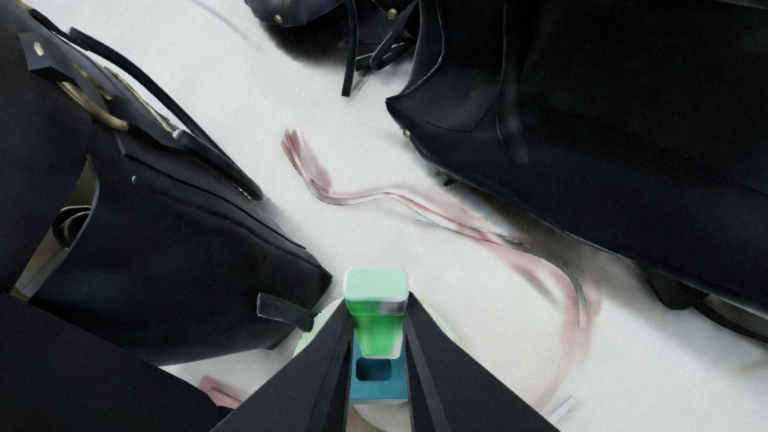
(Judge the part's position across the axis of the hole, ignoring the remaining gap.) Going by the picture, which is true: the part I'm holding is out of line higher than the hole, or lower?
higher
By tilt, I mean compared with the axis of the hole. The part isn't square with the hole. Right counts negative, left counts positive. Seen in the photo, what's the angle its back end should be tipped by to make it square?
-14°
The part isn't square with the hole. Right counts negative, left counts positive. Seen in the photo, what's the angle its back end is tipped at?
14°
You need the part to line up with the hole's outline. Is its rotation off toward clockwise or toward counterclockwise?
It's off toward clockwise.
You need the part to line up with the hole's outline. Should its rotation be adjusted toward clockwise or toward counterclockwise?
It should be adjusted toward counterclockwise.
